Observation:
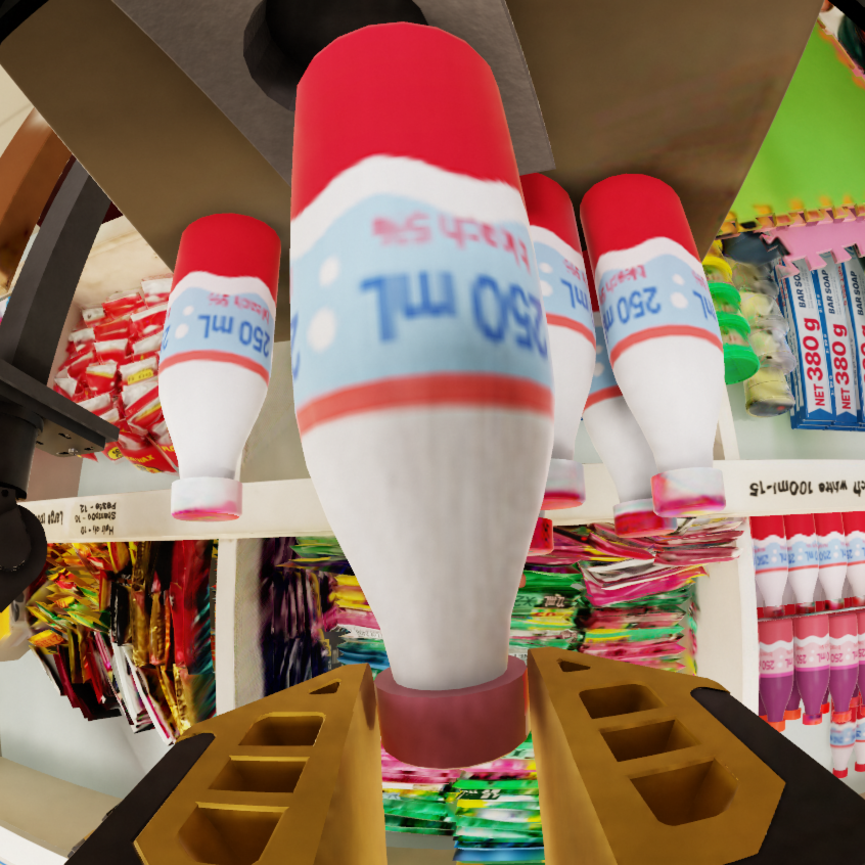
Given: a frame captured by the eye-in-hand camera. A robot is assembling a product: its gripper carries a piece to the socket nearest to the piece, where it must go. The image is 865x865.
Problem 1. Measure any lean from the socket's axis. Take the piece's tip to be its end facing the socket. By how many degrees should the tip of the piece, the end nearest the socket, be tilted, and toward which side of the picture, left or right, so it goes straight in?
7° to the right
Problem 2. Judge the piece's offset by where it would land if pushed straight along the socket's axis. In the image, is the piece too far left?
No
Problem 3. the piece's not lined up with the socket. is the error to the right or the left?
to the right
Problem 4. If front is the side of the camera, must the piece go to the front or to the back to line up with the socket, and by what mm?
To the front, 3 mm.
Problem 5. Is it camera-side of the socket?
No.
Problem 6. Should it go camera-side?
Yes.
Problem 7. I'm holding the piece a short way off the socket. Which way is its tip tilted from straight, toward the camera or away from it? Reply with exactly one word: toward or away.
toward
